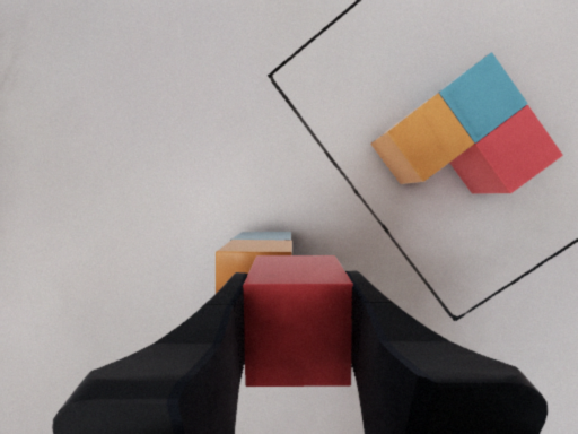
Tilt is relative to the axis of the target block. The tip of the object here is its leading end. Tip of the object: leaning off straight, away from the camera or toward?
Toward
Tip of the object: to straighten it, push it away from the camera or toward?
Away
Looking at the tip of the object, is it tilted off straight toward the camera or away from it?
Toward
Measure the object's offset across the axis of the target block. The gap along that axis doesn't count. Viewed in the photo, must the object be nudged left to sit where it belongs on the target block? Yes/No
Yes
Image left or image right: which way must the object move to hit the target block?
Image left
